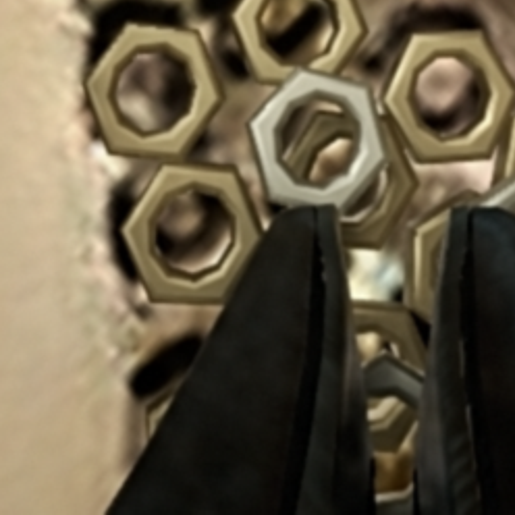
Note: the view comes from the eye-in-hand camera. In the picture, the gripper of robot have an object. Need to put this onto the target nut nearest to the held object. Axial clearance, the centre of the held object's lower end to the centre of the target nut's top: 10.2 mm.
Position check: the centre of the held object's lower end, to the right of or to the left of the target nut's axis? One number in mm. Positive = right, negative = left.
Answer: -0.1

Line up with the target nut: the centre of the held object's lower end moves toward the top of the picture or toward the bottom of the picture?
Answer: up

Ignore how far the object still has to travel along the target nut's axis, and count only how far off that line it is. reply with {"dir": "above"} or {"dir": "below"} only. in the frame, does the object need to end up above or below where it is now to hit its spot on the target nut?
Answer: {"dir": "above"}

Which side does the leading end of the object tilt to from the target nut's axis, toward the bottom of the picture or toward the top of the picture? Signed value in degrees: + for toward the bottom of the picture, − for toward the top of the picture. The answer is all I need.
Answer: 5

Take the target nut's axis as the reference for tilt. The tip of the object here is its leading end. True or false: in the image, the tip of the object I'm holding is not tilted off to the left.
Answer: True

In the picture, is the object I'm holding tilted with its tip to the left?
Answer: No
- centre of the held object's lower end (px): [386, 442]
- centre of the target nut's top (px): [366, 378]
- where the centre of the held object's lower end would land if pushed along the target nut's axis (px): [364, 410]
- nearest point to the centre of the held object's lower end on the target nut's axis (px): [388, 406]
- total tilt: 9 deg
